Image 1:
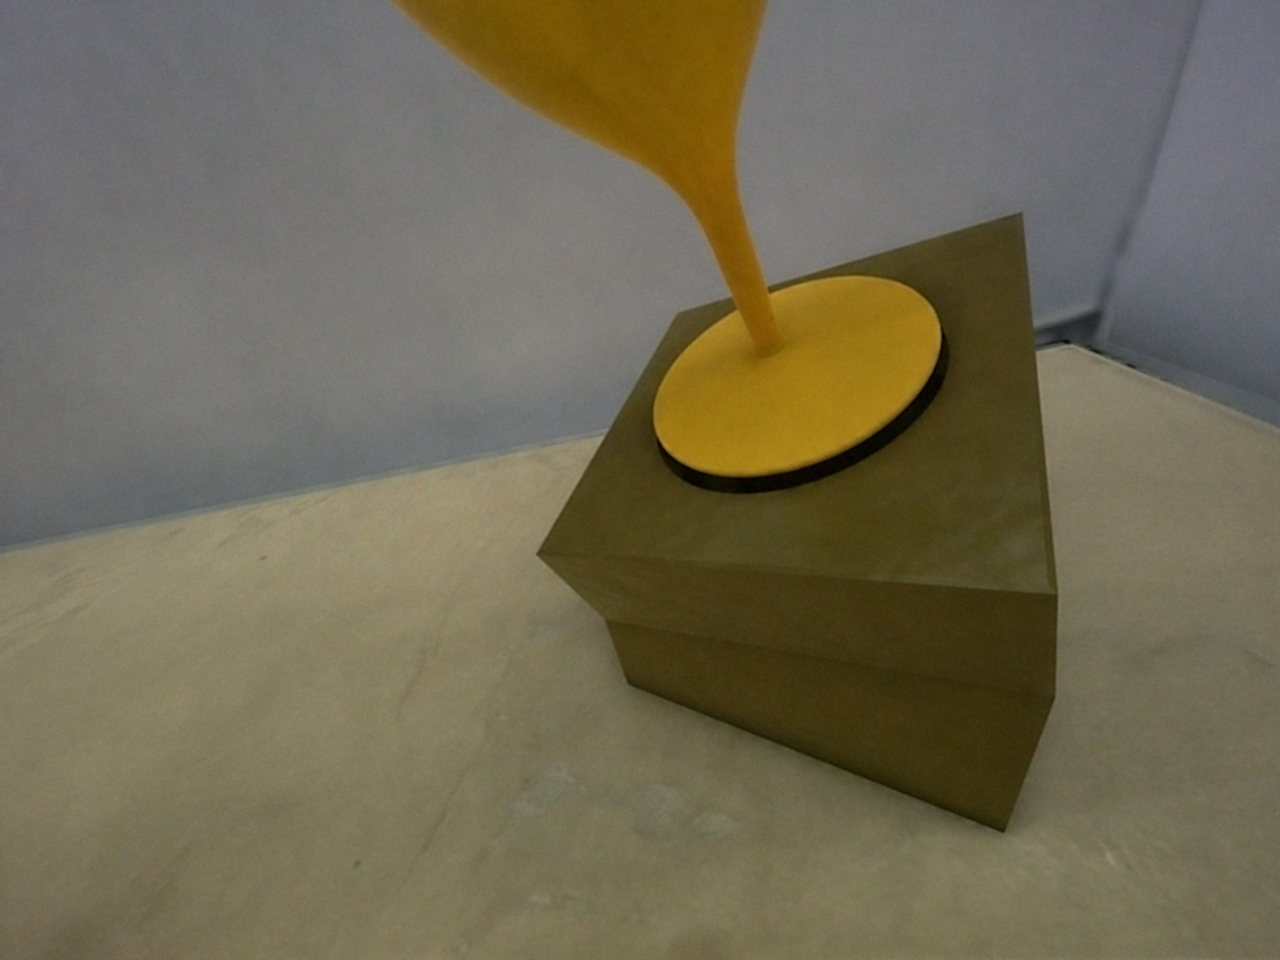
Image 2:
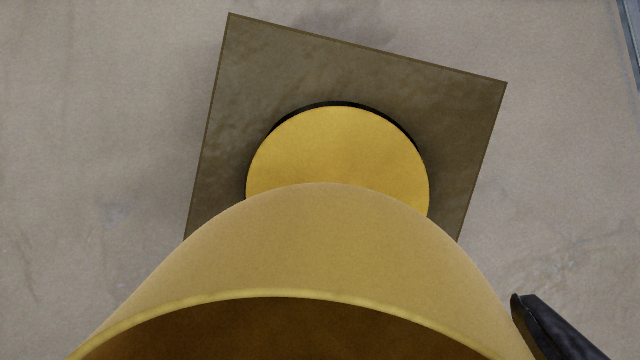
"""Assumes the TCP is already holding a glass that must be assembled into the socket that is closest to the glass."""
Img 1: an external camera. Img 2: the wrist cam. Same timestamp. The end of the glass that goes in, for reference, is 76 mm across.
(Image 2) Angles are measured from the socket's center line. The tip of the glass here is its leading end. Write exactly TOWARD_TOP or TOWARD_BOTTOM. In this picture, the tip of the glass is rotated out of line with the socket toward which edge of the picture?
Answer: TOWARD_TOP
